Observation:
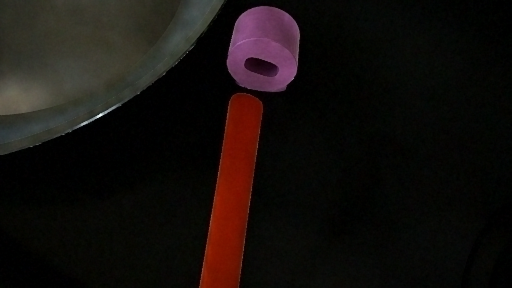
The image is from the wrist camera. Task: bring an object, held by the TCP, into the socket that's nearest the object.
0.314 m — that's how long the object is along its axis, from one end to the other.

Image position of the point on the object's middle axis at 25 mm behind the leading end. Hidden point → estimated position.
(240, 139)
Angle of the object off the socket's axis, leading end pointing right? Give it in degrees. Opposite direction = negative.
-1.0
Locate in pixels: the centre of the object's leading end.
(247, 96)
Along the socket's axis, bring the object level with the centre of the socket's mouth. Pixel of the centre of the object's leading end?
(251, 75)
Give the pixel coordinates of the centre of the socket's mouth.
(261, 67)
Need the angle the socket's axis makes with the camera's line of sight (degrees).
44.6°
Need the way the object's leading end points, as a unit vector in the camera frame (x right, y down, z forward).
[0.10, -0.85, 0.52]
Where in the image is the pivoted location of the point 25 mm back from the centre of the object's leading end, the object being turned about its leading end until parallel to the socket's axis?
(240, 138)
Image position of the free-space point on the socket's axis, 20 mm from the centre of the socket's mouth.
(256, 98)
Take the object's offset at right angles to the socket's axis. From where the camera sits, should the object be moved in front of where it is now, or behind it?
in front
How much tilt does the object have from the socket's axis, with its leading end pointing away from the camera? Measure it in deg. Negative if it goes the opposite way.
-0.8
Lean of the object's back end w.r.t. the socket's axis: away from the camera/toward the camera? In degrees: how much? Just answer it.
away, 0.8°
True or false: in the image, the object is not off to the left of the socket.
False
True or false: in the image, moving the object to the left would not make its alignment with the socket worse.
False
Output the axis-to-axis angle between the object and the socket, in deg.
1.3°
